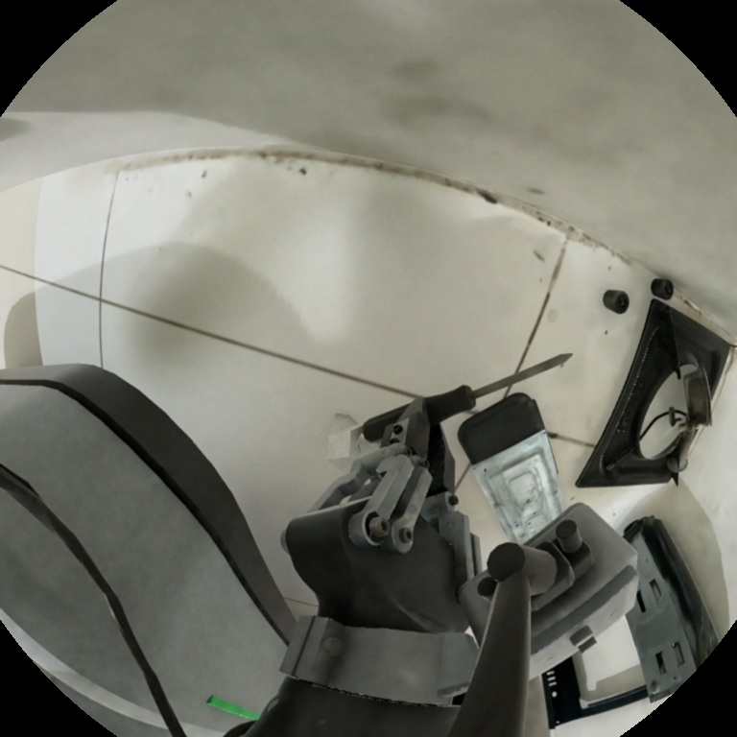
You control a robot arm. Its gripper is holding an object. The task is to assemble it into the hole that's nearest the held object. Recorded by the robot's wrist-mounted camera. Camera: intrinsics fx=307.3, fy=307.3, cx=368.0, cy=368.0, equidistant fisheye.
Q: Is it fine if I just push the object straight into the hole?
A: Not yet. Swing the object's tail end 4 deg down in the image and 9 deg toward the camera, pivoting on its leading end. Move the object 9.6 mm down in the image and 1.6 mm toward the camera. Then guide it straight in.

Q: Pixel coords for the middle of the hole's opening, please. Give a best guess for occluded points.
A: (367, 446)

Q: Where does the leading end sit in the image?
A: (368, 432)

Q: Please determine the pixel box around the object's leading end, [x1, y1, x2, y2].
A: [360, 421, 376, 443]

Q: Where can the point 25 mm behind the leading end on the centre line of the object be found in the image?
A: (396, 423)

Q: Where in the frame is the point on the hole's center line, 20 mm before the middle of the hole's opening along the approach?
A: (386, 443)

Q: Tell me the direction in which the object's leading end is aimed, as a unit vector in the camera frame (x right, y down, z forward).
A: [-0.73, 0.37, 0.58]

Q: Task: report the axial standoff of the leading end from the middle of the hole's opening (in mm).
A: 2.4

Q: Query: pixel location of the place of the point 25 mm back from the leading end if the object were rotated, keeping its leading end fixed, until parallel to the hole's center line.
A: (393, 426)

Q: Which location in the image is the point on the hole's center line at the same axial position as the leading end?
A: (369, 446)

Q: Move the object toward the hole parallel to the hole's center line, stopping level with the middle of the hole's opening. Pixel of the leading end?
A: (366, 433)

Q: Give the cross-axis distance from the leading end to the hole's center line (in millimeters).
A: 9.7
